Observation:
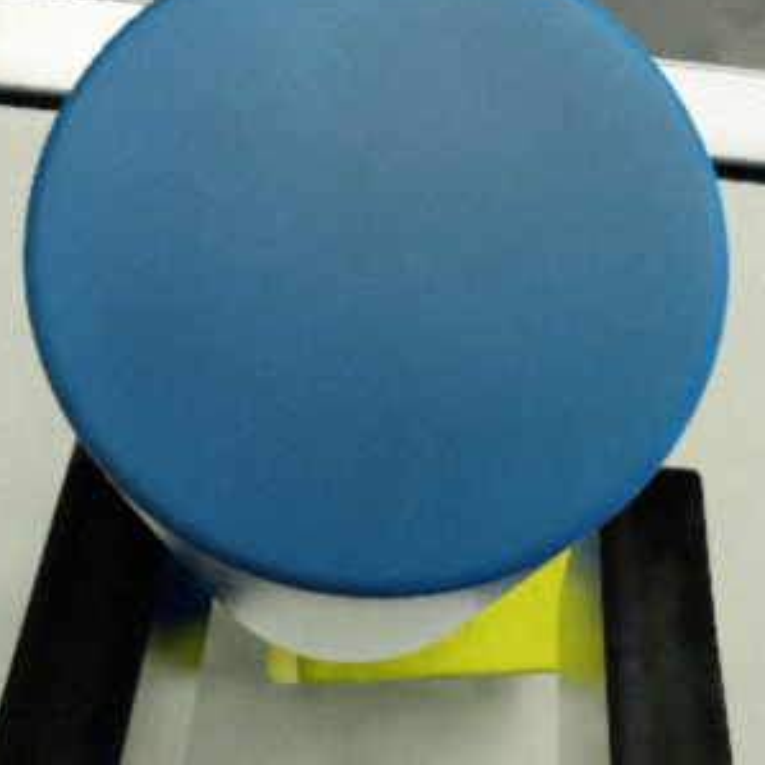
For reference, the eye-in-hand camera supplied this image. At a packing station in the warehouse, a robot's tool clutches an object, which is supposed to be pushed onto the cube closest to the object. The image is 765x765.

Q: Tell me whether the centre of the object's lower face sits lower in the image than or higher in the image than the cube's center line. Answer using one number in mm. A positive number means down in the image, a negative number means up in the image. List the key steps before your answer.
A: Leading end at (356, 479), cube at (452, 515)
Gap along the axis ≈ 4.9 mm
Pushed straight on, it lands at (348, 487)
Its miss has a component of 25.1 px up in the image
Scale that way ≈ 11.28 px/mm
Offset = 25.1 / 11.28 = 2.2 mm
=> -2.2
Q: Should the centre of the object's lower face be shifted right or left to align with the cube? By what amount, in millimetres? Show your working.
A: Leading end at (356, 479), cube at (452, 515)
Gap along the axis ≈ 4.9 mm
Pushed straight on, it lands at (348, 487)
Its miss has a component of 104.8 px left
Scale that way ≈ 11.07 px/mm
Offset = 104.8 / 11.07 = 9.5 mm
=> right, 9.5 mm
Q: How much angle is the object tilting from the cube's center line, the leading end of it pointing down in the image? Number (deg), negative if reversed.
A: 1
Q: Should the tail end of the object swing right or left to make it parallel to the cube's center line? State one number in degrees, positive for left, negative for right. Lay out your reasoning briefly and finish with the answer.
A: Leading end at (356, 479)
50 mm back along its center line: (388, 314)
If it were straight, that would be at (510, 342)
The difference has a component of 120.9 px left
At about 19.59 px/mm, that's 120.9 / 19.59 = 6.2 mm
Its tail end leans asin(6.2 / 50) = 7° that way, so its leading end points right
=> -7
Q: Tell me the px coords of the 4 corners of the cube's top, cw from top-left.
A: (292, 359), (592, 362), (613, 671), (296, 687)
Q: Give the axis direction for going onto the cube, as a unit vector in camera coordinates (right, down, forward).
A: [-0.23, 0.26, 0.94]
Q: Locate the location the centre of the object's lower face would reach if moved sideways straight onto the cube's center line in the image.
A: (465, 508)
